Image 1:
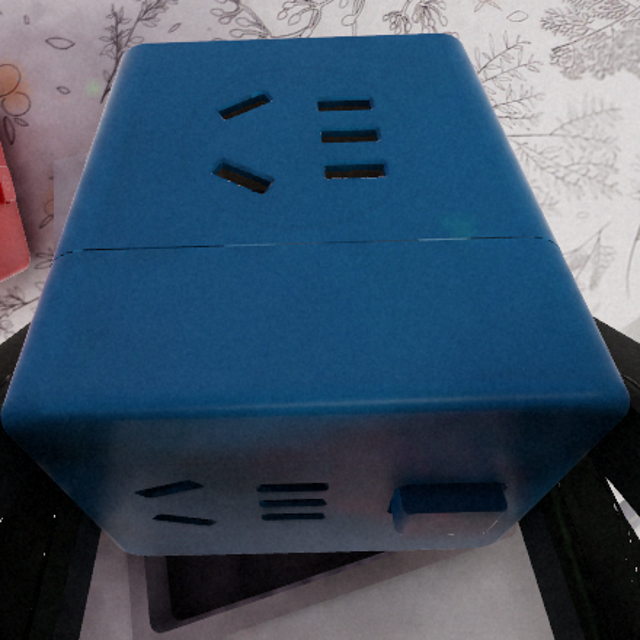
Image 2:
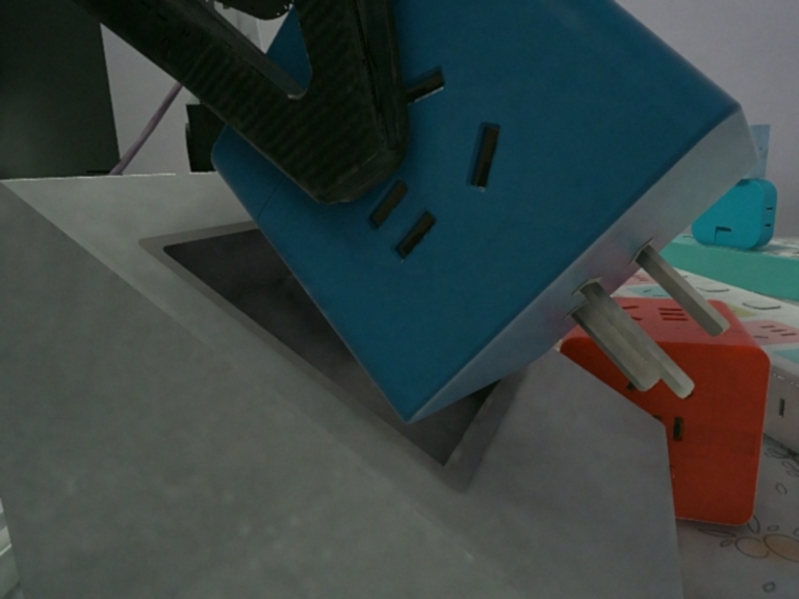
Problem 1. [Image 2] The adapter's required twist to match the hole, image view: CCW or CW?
CCW
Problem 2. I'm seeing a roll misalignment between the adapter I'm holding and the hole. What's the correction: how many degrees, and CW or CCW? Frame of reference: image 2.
13.4° CCW
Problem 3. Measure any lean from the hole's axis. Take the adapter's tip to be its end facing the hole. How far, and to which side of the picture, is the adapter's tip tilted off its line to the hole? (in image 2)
8.9° to the left
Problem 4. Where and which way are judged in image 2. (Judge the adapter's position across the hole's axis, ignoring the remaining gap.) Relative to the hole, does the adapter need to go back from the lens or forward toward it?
Back from the lens, 4 mm.
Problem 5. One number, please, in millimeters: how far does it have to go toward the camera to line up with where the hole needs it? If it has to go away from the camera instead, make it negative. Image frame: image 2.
-4 mm
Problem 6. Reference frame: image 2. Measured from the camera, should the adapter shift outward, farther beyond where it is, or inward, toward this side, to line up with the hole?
Outward
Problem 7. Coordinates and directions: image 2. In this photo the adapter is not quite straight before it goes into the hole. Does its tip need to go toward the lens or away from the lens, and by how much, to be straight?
Toward the lens, 5.5°
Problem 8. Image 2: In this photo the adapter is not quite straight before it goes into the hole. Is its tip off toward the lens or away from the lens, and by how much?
Away from the lens, 5.5°
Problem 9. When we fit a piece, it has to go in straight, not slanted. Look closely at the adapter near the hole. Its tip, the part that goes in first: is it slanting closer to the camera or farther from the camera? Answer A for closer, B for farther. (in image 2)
B
